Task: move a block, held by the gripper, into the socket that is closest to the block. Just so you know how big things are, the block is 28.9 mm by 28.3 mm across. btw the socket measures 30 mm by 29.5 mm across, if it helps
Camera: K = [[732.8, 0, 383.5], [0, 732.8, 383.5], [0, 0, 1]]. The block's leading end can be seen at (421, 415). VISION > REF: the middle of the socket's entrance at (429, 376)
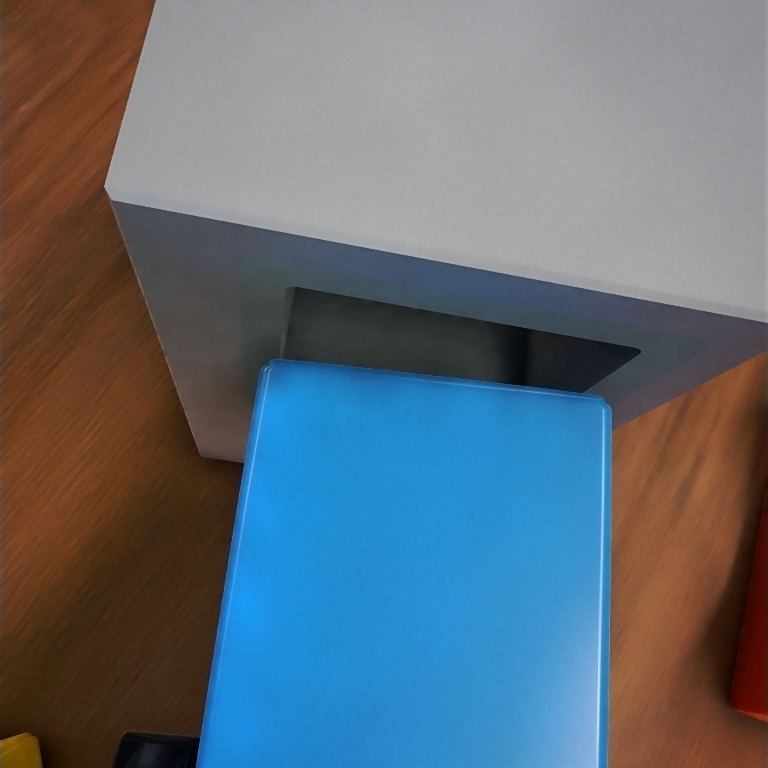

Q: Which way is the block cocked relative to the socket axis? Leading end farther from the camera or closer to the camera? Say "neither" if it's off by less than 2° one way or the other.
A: Closer
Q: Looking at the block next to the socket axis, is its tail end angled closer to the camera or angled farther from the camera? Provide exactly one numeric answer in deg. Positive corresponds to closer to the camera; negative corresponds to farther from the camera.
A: -3
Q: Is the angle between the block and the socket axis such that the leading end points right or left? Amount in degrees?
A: Left, 1°
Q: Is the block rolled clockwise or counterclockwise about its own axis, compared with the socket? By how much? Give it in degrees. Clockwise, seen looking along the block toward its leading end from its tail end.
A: Counterclockwise, 6°
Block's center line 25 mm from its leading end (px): (395, 690)
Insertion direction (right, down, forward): [0.12, -0.94, 0.32]
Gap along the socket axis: 3.9 mm
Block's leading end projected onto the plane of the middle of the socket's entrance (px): (425, 377)
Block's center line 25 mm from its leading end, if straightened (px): (392, 691)
